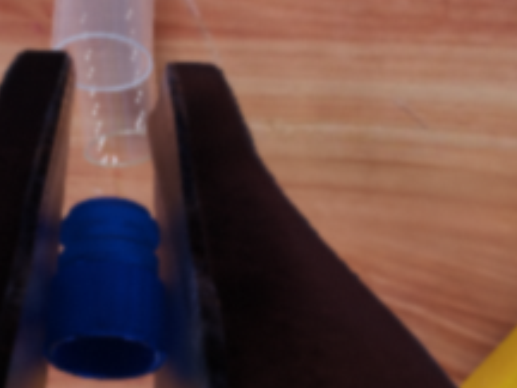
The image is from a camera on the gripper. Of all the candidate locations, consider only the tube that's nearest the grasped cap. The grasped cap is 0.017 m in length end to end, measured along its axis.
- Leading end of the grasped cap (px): (110, 216)
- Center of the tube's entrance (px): (100, 64)
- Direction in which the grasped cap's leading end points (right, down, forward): [0.07, -0.87, 0.49]
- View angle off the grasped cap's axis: 62°
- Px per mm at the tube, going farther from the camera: 4.7
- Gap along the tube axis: 20 mm
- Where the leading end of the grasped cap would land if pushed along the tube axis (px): (117, 63)
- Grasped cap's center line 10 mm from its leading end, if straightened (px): (105, 299)
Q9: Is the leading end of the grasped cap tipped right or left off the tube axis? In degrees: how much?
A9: 1° left
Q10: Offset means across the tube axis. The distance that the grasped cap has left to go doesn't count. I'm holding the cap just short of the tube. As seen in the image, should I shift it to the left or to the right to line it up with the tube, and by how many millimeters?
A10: To the left, 2 mm
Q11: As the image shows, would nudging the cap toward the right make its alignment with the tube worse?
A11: Yes
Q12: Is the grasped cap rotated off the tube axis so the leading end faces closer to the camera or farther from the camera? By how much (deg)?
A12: 1° farther
